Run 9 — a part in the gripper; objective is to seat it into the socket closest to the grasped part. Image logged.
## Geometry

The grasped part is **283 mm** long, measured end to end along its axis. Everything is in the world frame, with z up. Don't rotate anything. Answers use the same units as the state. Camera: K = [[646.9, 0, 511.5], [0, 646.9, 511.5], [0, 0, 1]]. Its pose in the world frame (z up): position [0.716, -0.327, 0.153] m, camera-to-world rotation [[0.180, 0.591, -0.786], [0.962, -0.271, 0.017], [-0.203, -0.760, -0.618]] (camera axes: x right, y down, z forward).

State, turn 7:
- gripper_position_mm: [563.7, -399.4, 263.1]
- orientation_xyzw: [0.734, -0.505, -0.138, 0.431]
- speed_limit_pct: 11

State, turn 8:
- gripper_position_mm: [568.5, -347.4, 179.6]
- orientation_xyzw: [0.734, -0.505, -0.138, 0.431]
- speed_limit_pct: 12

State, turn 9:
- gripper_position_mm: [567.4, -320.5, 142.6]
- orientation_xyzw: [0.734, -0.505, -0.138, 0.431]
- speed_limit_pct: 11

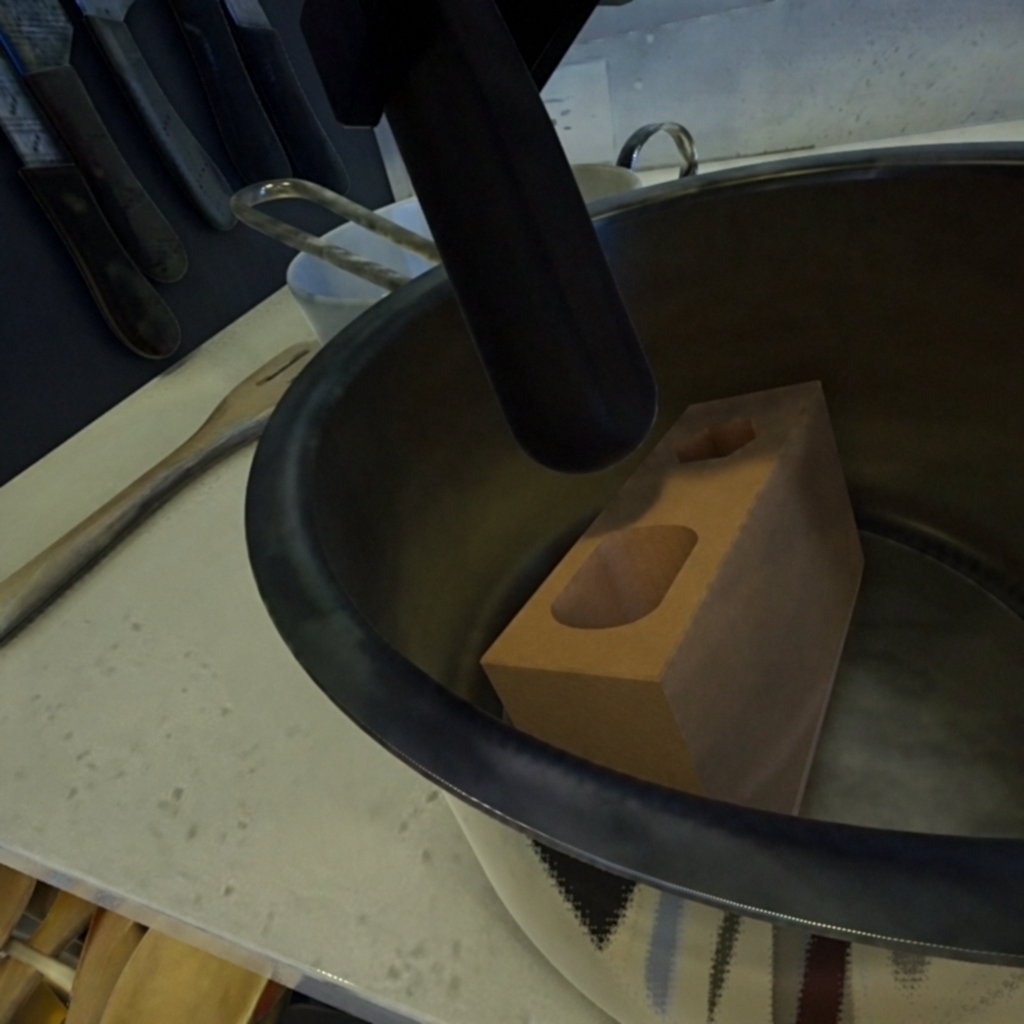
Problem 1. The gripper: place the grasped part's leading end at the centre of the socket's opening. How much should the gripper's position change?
[12.7, -2.8, -13.5]
